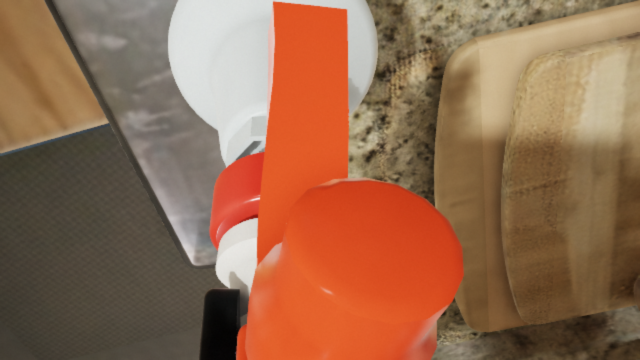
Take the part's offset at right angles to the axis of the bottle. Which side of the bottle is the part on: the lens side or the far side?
the far side
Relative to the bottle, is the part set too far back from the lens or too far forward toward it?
Too far back from the lens, 3 mm.
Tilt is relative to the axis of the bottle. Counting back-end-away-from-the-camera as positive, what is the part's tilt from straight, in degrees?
12 degrees
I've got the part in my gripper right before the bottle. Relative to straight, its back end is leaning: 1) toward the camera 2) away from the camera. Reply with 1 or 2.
2
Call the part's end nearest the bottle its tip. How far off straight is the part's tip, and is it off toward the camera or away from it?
12°, toward the camera
